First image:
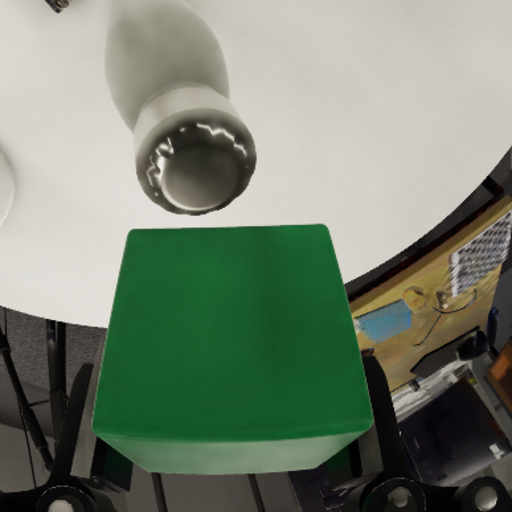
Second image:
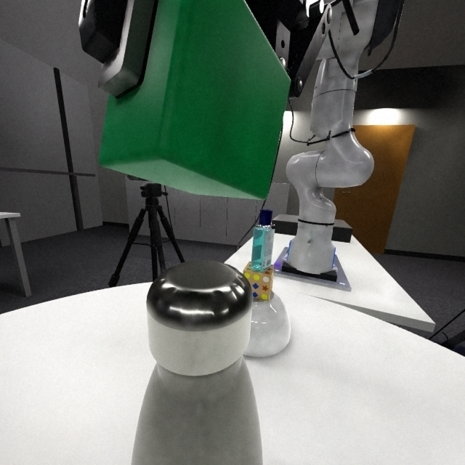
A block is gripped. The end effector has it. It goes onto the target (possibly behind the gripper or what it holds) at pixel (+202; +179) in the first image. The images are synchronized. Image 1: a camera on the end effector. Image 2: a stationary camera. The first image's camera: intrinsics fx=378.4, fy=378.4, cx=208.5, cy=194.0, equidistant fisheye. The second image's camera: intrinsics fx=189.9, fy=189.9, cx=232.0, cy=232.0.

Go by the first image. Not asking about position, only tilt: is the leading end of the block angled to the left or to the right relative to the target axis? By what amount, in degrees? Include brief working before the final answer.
Leading end at (228, 284)
50 mm back along its center line: (232, 461)
If it were straight, that would be at (283, 453)
The difference has a component of 51.2 px to the left
At about 4.56 px/mm, that's 51.2 / 4.56 = 11.2 mm
Its tail end leans asin(11.2 / 50) = 13° that way, so its leading end points to the right
Answer: 13 degrees right
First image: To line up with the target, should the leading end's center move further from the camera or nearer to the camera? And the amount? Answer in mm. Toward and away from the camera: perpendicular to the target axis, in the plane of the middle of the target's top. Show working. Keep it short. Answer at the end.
The first image: leading end at (228, 284), target at (202, 179)
The second image: leading end at (185, 184), target at (202, 272)
Let g be the gap along the axis, d the offset away from the first image's camera, and s the offset to the right in the first image
s ≈ -2.2 mm
In the first image it looks 30.7 mm out along the axis: 0.63 g + 0.78 d + 0.01 s = 30.7
In the second image it looks 35.4 mm out along the axis: 0.9 g + 0.28 d - 0.33 s = 35.4
Solving: g = 35.1 mm, d = 11.0 mm
Answer: 11.0 mm nearer
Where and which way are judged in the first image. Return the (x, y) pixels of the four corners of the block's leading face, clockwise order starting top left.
(127, 225), (328, 220), (300, 323), (157, 326)
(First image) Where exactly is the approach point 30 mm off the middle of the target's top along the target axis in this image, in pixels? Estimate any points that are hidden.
(224, 245)
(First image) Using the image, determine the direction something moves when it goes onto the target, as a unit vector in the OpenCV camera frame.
[-0.21, -0.62, 0.75]
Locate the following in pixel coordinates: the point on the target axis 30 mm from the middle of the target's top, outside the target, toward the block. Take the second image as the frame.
(203, 198)
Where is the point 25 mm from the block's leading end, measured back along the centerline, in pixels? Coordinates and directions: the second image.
(196, 121)
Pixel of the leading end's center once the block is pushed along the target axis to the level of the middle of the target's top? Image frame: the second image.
(186, 264)
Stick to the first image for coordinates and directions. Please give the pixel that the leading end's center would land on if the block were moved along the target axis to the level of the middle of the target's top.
(203, 205)
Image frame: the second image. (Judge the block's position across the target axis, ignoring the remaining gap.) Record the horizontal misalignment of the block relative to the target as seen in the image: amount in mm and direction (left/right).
6.8 mm left
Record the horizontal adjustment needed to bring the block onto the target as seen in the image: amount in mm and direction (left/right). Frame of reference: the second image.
6.8 mm right
